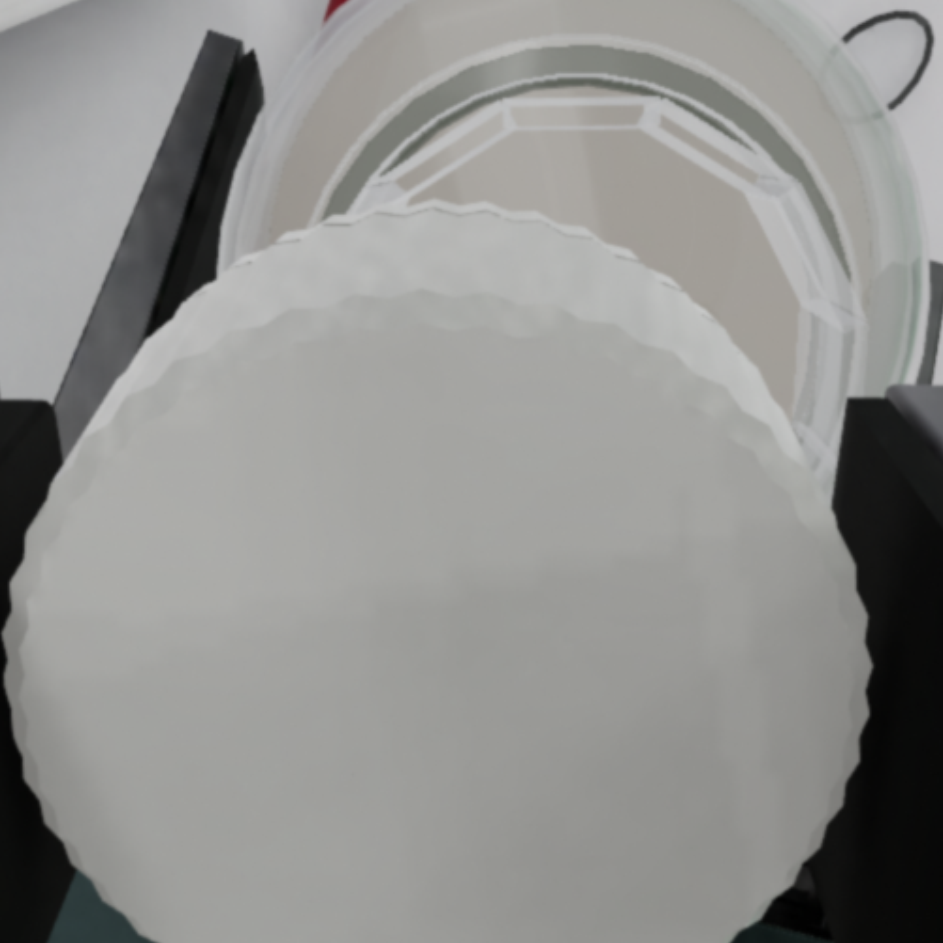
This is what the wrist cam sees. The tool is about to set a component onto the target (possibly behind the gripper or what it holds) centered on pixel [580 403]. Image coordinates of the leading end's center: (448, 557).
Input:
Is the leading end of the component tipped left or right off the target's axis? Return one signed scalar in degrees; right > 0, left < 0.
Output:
-3

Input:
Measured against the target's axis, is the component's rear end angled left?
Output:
no

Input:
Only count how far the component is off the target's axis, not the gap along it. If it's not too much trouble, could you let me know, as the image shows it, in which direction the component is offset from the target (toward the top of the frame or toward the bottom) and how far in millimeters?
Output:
Toward the bottom of the frame, 7.5 mm

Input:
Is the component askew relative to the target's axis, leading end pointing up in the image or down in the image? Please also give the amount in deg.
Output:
9 degrees up

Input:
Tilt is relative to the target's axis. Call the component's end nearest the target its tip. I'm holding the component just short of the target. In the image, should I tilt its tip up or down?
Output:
Down

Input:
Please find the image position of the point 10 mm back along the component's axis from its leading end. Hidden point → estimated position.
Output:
(444, 643)

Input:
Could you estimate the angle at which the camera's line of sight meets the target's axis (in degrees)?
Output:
10

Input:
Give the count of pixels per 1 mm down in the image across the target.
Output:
17.6

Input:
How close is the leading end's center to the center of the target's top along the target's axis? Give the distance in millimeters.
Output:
Unclear from nearly end-on: probably 2 to 13 mm. A side view would settle it.

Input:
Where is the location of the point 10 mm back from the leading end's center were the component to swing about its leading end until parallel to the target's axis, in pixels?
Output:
(434, 614)

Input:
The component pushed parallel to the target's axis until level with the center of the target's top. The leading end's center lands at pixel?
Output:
(455, 529)

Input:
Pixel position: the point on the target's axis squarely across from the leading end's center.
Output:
(582, 422)

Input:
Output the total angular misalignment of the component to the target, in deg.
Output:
9
